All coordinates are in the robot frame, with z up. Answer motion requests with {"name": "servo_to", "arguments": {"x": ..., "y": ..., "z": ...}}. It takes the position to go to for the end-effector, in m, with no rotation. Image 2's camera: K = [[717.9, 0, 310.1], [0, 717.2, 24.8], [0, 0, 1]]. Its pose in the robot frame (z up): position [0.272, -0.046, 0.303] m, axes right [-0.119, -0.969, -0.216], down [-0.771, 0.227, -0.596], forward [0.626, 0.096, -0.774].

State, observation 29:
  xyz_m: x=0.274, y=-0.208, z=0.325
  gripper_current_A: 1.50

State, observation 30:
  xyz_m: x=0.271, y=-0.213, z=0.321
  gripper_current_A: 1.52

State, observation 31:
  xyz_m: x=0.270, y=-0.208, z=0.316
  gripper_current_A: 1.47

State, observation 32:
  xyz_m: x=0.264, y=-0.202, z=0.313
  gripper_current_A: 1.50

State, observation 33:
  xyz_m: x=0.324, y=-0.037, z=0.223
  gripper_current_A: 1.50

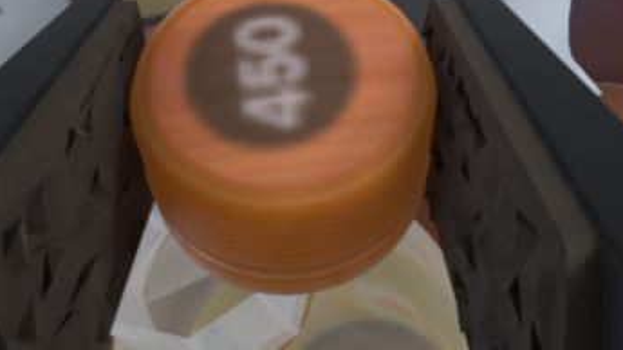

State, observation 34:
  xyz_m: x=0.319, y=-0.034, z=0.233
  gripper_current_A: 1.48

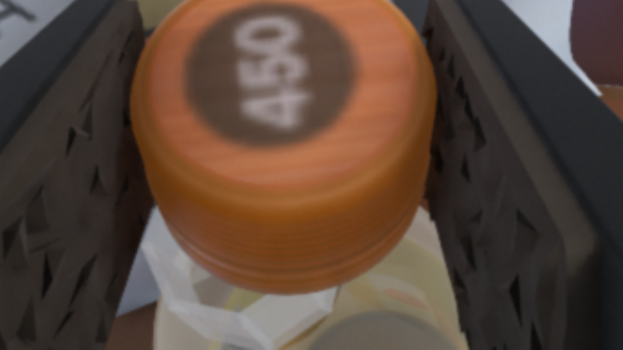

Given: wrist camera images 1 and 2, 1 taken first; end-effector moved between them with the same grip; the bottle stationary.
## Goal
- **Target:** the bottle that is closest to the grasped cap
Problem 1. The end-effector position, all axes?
x=0.319, y=-0.034, z=0.233
